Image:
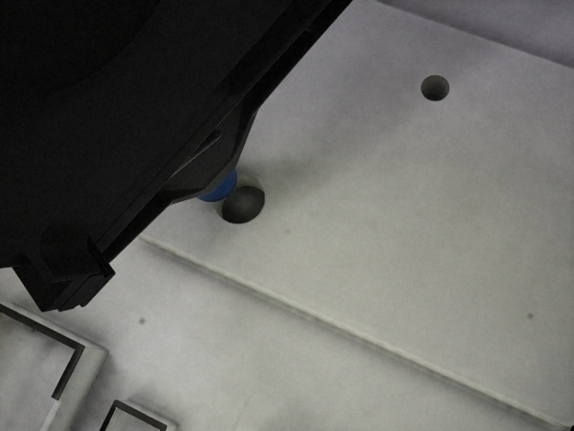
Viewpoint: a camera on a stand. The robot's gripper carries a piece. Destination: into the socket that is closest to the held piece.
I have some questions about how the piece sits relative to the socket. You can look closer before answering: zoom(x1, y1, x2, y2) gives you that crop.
zoom(140, 110, 300, 270)
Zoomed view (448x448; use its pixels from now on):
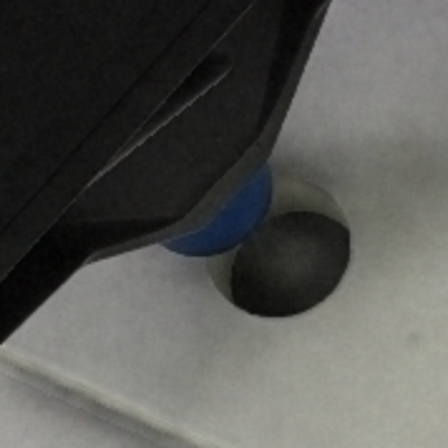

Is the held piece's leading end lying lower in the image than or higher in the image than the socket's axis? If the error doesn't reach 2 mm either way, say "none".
Higher

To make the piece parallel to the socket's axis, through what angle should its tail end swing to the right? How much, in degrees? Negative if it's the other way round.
-1.0

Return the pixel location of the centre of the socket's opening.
(278, 245)

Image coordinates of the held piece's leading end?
(204, 190)

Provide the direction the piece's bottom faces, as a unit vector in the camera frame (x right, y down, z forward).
[0.10, 0.26, 0.96]

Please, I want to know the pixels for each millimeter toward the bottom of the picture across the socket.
8.3

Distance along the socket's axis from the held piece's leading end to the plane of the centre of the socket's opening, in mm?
4 mm

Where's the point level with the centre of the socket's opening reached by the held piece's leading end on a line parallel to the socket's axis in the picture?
(212, 202)
